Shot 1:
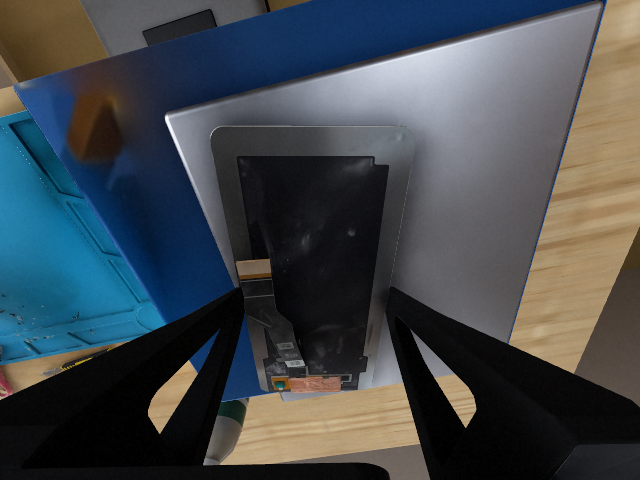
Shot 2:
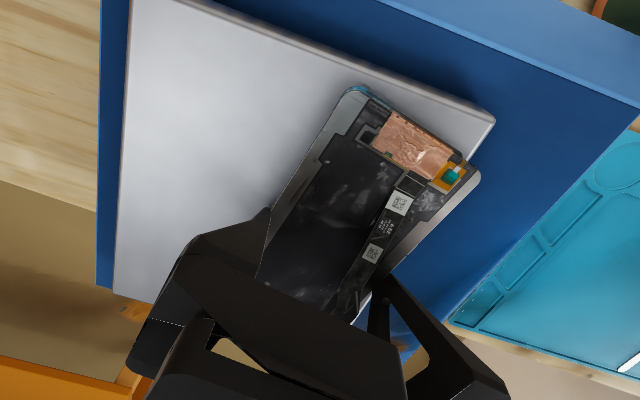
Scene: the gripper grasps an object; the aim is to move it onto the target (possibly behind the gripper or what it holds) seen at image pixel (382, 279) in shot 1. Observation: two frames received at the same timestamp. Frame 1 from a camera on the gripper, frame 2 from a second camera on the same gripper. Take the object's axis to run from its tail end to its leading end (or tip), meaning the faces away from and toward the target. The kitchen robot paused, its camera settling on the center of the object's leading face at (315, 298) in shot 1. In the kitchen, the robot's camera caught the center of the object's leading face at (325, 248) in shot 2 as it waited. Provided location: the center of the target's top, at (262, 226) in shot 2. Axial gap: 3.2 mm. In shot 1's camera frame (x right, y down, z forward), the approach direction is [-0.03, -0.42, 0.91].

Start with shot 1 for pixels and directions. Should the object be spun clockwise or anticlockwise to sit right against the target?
anticlockwise

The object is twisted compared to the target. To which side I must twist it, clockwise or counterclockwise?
Counterclockwise

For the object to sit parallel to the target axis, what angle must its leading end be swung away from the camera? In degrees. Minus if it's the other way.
1

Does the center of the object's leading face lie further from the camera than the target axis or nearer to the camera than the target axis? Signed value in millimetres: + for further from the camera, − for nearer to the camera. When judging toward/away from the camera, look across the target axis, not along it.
0.0

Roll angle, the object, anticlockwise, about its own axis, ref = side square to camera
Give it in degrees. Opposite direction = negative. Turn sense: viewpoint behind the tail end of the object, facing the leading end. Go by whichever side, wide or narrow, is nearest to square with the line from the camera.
0

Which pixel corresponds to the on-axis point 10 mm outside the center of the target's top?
(388, 291)

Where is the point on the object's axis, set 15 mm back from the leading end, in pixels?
(315, 321)

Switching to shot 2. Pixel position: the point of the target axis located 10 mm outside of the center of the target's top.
(257, 238)

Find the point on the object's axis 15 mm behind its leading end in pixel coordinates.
(324, 268)

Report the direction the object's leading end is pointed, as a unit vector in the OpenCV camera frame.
[0.05, -0.50, 0.86]

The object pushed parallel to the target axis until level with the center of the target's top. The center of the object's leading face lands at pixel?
(326, 245)

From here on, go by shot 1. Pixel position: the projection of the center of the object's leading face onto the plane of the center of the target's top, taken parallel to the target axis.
(315, 294)

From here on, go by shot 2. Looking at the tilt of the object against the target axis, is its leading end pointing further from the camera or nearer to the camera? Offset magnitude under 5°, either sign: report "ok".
ok

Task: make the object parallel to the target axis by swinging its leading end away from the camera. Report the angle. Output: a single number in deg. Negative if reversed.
-1
